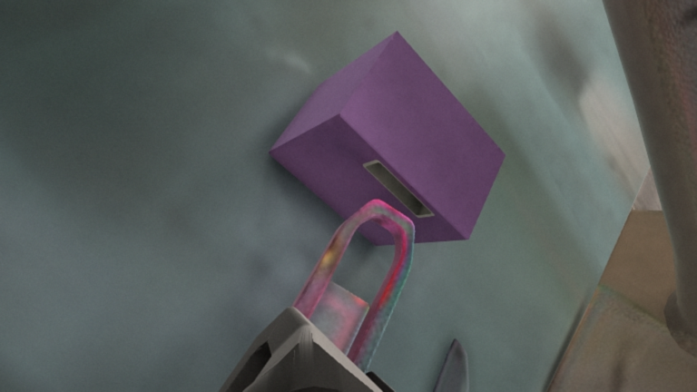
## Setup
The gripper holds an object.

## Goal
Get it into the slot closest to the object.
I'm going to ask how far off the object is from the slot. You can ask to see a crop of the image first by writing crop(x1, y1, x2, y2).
crop(190, 132, 450, 392)
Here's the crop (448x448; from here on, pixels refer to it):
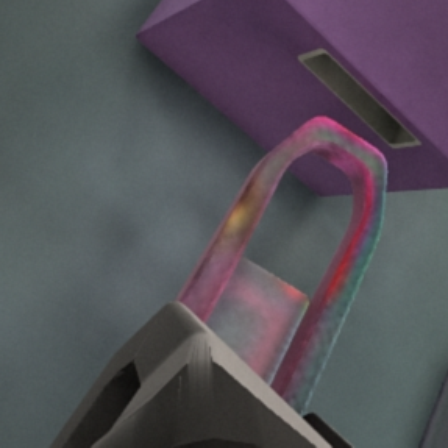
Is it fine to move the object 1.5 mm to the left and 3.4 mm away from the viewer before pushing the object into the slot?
Not yet. Roll the object 16.5° clockwise, as seen from its back end. Then make that move, and push it straight in.
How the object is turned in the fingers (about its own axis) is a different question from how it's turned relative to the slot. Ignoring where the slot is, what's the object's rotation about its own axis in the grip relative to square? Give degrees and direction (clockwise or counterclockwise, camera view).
11.8° counterclockwise
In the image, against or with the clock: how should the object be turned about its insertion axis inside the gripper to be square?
with the clock
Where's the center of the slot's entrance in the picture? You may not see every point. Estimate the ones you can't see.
[359, 101]
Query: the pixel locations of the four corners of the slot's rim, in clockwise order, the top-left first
[301, 60], [326, 52], [417, 140], [390, 144]
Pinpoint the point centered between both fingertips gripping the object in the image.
[221, 388]
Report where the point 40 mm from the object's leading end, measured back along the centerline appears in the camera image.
[253, 325]
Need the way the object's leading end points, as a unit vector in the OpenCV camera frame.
[0.45, -0.78, 0.44]
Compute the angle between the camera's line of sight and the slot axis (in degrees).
60.7°
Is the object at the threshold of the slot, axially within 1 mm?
no
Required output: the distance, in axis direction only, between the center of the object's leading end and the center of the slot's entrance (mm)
10.4 mm
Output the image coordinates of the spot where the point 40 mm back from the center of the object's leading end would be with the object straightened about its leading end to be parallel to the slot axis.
[247, 322]
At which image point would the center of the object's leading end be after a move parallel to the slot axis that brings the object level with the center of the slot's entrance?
[370, 97]
